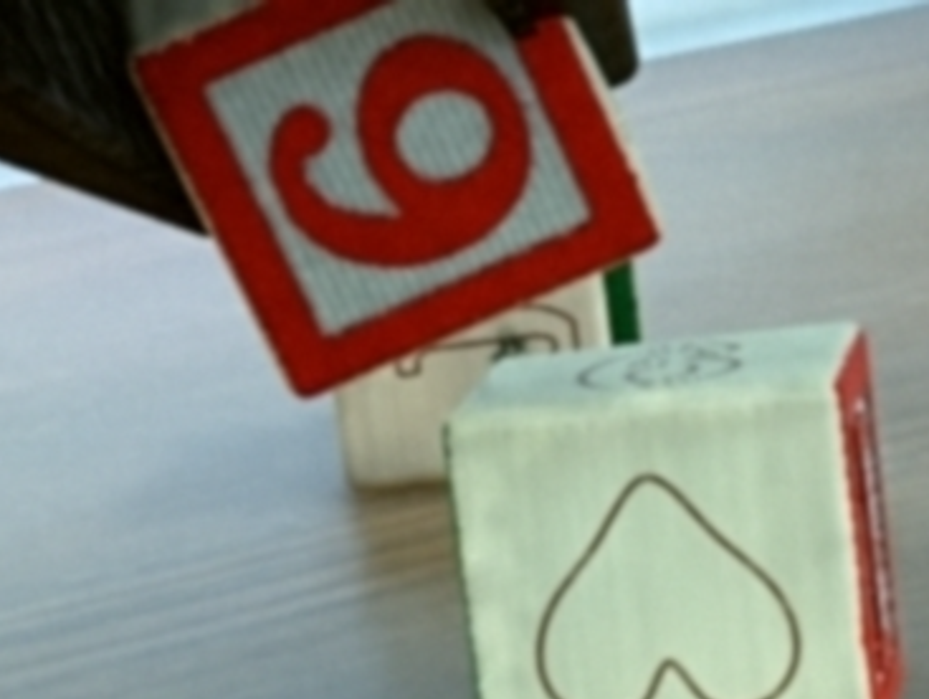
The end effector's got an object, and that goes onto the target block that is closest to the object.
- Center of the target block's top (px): [657, 366]
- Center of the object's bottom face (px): [463, 252]
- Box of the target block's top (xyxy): [437, 317, 864, 418]
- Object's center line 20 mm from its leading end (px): [356, 23]
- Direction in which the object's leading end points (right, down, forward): [0.38, 0.77, 0.51]
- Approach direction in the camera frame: [0.12, 0.96, 0.25]
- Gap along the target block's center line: 11 mm
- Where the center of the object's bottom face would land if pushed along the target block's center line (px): [482, 392]
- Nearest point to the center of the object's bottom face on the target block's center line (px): [640, 226]
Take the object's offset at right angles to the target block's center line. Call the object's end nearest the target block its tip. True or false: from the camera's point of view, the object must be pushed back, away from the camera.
True
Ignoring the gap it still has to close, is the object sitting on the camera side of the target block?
Yes
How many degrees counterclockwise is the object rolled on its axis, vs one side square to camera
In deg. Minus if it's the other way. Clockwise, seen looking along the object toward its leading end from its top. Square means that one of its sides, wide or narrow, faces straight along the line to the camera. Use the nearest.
-4
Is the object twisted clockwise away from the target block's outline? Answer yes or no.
No
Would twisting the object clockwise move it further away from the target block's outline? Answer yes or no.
No
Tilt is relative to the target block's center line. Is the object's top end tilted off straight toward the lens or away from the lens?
Toward the lens, 18 degrees.
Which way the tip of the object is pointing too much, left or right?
It points too much to the right.
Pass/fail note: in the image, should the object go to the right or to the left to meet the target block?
To the right
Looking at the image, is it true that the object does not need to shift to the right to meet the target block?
No
